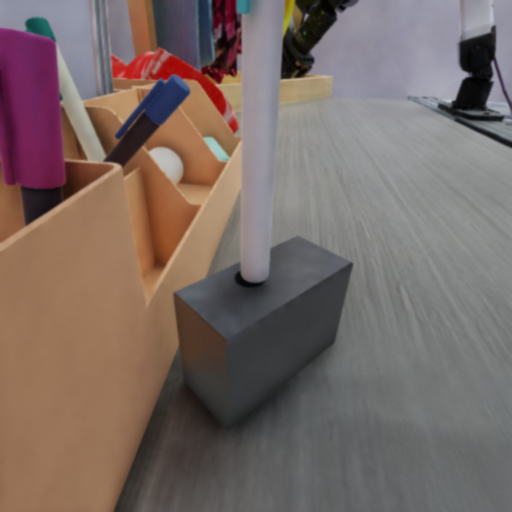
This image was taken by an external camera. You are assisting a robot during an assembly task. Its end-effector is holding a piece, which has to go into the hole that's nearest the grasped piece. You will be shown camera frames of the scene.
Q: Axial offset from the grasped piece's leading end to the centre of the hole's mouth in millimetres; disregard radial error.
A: 1.3 mm
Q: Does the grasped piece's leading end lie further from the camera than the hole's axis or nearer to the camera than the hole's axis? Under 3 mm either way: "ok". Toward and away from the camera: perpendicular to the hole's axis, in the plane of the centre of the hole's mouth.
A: ok
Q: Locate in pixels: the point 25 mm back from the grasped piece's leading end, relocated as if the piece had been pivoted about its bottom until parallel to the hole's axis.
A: (257, 211)
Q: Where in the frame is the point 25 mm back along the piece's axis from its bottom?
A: (256, 211)
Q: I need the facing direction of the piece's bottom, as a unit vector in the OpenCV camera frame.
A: [-0.03, 0.85, 0.53]
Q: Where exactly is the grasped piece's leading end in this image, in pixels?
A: (254, 275)
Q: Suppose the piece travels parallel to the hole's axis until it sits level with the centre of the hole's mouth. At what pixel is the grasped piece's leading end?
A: (254, 278)
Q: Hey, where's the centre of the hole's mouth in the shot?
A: (250, 277)
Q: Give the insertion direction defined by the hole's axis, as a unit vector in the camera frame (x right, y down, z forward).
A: [-0.04, 0.84, 0.53]
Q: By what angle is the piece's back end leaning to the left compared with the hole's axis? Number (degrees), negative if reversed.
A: +0.6
